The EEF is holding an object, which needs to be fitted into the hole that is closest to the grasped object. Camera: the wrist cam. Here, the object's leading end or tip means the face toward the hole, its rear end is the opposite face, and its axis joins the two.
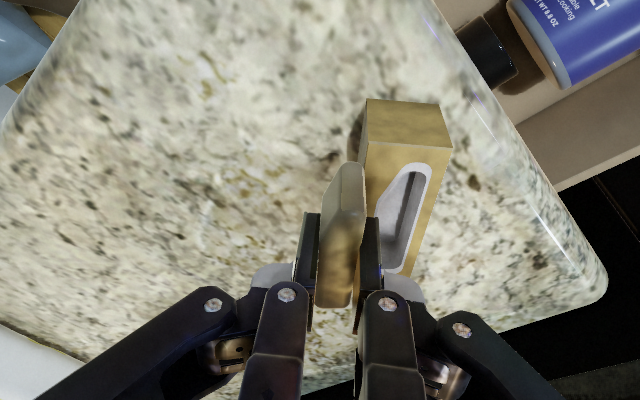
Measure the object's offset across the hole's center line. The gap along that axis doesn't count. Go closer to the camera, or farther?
Farther.

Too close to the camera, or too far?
Too close.

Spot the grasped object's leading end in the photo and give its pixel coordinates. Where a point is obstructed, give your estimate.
(337, 214)

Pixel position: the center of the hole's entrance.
(392, 226)

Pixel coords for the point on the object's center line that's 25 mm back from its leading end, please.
(335, 264)

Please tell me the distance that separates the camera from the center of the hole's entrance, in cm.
16.2 cm

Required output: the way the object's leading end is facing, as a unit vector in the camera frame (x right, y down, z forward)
[0.07, -0.66, 0.74]

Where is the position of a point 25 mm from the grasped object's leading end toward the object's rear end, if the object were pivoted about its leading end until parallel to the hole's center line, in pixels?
(335, 263)

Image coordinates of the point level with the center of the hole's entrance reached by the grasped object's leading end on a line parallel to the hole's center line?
(337, 211)

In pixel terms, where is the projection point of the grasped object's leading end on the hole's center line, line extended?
(393, 229)
